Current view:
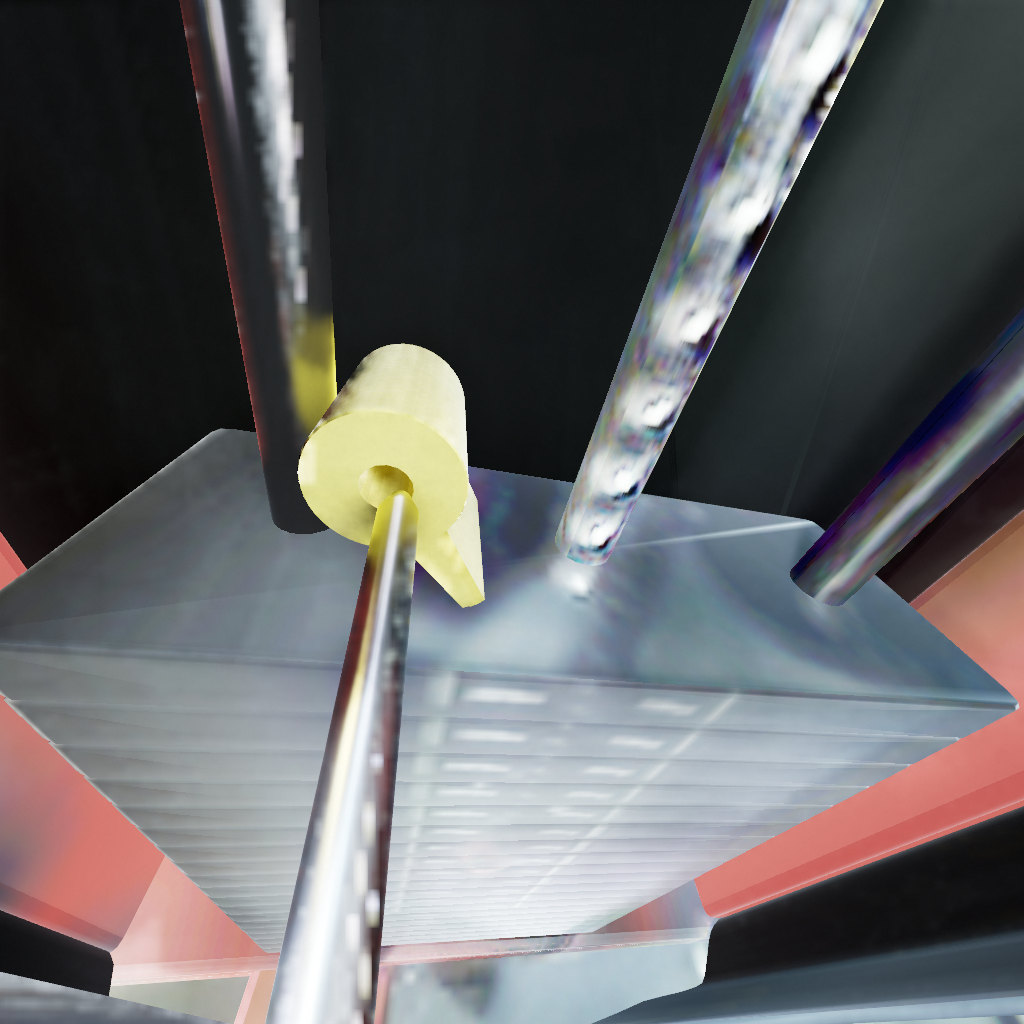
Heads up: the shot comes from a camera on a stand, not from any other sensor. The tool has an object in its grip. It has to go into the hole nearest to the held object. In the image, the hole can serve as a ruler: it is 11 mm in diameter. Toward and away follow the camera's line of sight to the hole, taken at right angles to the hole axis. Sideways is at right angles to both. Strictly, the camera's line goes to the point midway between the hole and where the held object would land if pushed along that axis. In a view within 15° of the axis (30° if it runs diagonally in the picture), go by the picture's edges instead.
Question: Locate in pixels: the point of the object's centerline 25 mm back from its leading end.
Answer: x=385, y=598
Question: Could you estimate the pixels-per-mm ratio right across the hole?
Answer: 5.1
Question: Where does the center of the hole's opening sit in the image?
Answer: x=386, y=488
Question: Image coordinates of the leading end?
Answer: x=400, y=497
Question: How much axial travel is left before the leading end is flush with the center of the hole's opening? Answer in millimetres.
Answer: 3.0 mm
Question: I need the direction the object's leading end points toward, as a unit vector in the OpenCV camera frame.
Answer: [-0.12, -0.65, 0.75]
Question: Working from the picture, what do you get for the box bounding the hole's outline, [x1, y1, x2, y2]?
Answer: [357, 465, 414, 509]
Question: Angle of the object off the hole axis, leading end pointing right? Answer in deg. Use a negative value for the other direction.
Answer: -2
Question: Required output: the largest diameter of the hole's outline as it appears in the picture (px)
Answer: 57
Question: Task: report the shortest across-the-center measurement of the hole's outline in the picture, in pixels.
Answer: 44
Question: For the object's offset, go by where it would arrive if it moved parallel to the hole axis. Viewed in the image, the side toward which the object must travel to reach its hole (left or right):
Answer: Left
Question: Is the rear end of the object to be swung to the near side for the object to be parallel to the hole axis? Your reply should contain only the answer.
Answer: Yes
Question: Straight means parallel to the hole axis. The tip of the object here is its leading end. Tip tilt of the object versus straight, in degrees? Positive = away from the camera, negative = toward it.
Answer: -4°
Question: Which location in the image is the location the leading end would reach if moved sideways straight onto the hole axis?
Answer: x=384, y=496
